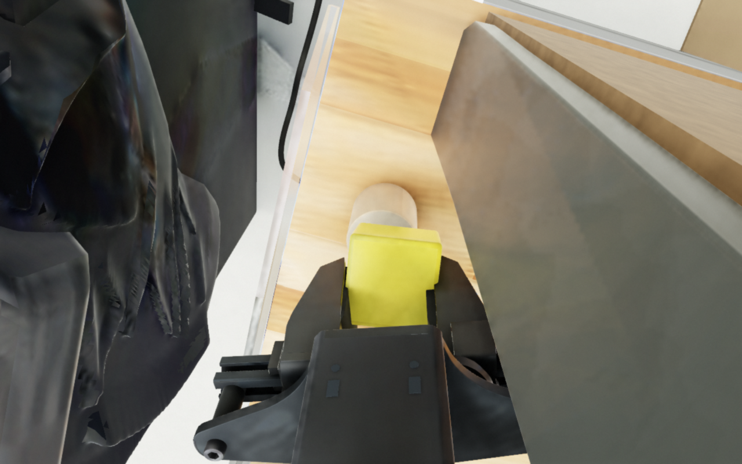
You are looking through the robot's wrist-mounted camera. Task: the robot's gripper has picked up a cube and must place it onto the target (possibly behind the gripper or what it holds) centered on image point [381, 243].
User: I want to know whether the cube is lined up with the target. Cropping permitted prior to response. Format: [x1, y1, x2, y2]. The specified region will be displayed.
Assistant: [280, 160, 500, 380]
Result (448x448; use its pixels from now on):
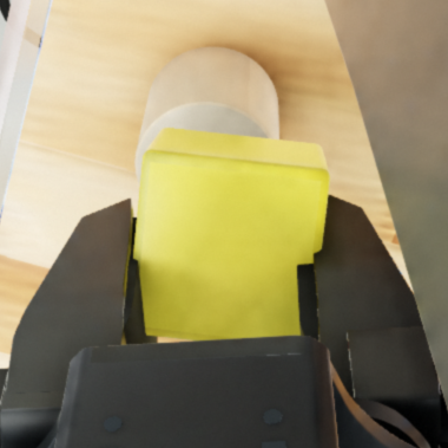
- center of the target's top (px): (206, 169)
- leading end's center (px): (232, 215)
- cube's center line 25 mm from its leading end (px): (227, 250)
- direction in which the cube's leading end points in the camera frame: [0.08, -0.15, 0.98]
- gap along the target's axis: 20 mm
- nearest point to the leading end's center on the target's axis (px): (201, 221)
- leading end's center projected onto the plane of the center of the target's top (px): (235, 163)
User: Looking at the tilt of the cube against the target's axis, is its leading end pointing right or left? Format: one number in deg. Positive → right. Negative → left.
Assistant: 2
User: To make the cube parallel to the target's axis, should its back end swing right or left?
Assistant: right
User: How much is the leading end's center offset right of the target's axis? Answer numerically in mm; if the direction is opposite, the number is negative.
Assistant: 6
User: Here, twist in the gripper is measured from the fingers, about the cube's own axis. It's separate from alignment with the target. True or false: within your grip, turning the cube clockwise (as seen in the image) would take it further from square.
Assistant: True
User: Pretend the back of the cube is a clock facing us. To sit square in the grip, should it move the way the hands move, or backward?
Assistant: It should move backward, 10°.
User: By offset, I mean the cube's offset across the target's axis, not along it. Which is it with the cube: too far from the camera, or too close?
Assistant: Too close to the camera, 2 mm.
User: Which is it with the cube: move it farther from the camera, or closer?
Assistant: Move it farther from the camera, 2 mm.
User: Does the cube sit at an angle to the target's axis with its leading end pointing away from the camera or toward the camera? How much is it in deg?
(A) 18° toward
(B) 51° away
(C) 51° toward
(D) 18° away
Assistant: D
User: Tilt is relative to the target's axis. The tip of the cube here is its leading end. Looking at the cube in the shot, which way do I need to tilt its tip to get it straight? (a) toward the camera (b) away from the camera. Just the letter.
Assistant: a
